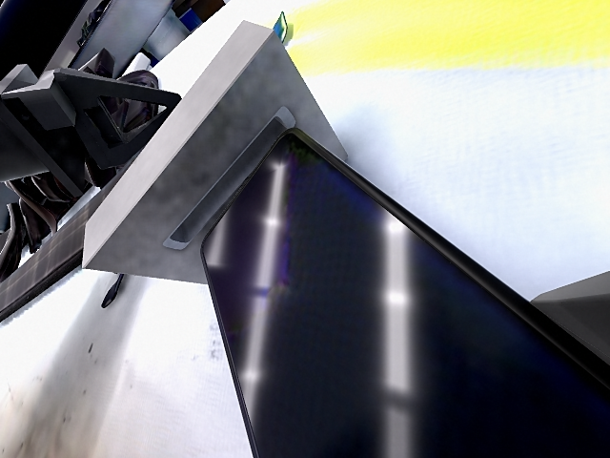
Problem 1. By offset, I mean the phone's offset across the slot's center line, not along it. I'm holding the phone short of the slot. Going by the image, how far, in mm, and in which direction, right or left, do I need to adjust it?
5.9 mm, left

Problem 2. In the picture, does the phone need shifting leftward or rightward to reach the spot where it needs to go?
It needs shifting leftward.

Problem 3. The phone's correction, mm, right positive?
-5.9 mm

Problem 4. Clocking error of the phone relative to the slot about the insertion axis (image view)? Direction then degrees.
CCW 6 deg

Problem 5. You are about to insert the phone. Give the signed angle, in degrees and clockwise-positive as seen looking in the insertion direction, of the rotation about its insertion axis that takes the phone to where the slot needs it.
+6°

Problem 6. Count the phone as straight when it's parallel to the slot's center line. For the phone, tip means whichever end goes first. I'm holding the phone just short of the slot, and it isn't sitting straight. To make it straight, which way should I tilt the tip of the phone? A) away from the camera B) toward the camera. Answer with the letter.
B

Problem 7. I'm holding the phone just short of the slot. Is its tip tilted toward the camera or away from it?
Away from the camera.

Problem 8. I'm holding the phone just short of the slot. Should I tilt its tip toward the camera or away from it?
Toward the camera.

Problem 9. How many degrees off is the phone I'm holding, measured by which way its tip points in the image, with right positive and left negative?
2°

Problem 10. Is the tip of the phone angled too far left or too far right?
Too far right

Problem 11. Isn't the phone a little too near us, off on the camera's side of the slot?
No

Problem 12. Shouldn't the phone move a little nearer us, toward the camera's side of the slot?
Yes
